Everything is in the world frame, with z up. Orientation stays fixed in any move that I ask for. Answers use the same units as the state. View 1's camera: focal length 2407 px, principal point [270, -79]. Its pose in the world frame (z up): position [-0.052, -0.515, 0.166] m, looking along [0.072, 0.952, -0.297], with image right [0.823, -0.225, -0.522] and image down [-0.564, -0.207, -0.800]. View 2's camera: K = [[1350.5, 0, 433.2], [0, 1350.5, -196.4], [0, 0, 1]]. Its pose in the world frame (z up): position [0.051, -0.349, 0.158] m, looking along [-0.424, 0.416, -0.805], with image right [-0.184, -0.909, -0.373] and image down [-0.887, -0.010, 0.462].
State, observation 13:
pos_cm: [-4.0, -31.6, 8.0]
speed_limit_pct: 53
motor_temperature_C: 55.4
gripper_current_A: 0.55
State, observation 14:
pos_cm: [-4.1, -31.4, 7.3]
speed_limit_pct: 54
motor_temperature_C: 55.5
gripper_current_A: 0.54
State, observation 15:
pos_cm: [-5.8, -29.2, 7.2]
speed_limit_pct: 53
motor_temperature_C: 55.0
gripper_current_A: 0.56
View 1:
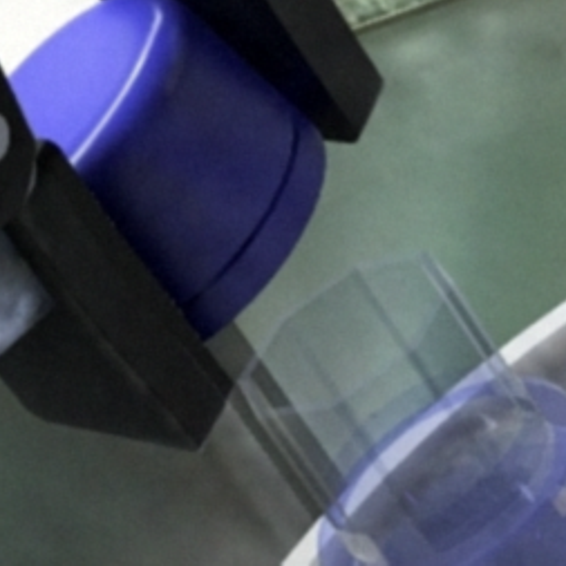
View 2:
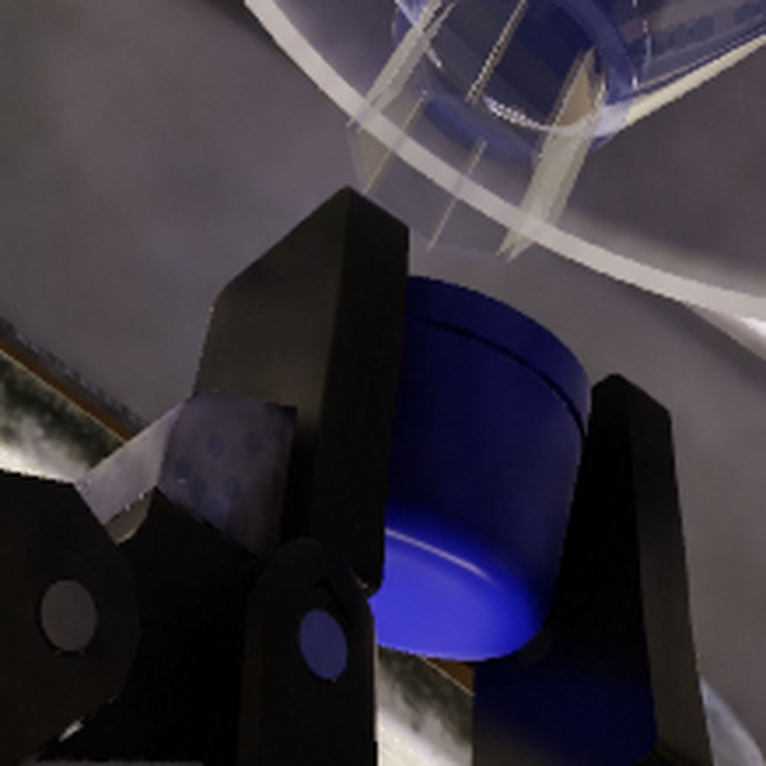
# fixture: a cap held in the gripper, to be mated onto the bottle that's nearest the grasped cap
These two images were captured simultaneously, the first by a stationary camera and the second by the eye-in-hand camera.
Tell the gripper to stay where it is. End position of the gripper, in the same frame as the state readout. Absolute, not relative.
[-5.8, -29.2, 7.2]
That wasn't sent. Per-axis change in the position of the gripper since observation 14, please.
[-1.7, 2.2, -0.1]
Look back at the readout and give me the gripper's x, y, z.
[-5.8, -29.2, 7.2]
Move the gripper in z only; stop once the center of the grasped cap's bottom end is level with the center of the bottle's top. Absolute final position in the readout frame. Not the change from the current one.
[-5.8, -29.2, 5.2]
